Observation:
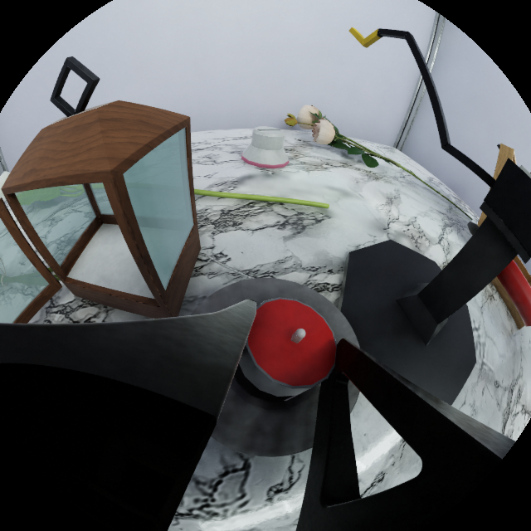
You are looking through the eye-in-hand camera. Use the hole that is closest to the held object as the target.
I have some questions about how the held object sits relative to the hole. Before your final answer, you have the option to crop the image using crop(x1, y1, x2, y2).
crop(170, 300, 350, 480)
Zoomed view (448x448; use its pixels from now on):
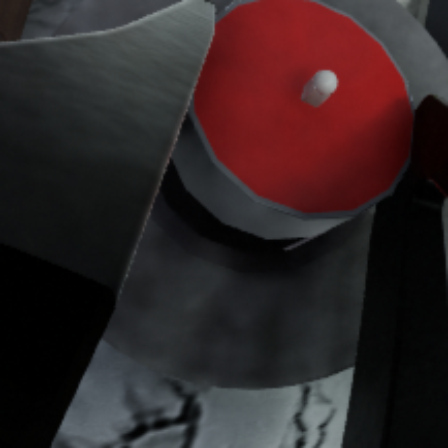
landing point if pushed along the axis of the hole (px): (269, 139)
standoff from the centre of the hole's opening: 6.4 mm
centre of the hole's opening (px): (260, 144)
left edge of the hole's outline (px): (148, 139)
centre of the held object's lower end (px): (275, 130)
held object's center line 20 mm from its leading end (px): (329, 77)
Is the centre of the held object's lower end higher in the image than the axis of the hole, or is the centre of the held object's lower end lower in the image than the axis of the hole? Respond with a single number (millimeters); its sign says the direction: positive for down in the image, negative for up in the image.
-0.9
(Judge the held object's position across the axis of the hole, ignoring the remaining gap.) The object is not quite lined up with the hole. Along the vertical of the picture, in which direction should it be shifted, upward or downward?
Downward
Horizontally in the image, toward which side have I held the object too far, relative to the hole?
The right.
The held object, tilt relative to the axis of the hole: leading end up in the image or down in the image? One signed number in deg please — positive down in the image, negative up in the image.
7
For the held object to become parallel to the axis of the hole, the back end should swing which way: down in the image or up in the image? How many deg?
down, 7°
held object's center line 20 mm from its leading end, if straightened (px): (304, 91)
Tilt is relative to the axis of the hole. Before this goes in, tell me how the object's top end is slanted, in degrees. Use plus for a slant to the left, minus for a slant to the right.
-11°
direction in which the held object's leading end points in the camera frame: [-0.32, 0.69, 0.65]
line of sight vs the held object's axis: 32°
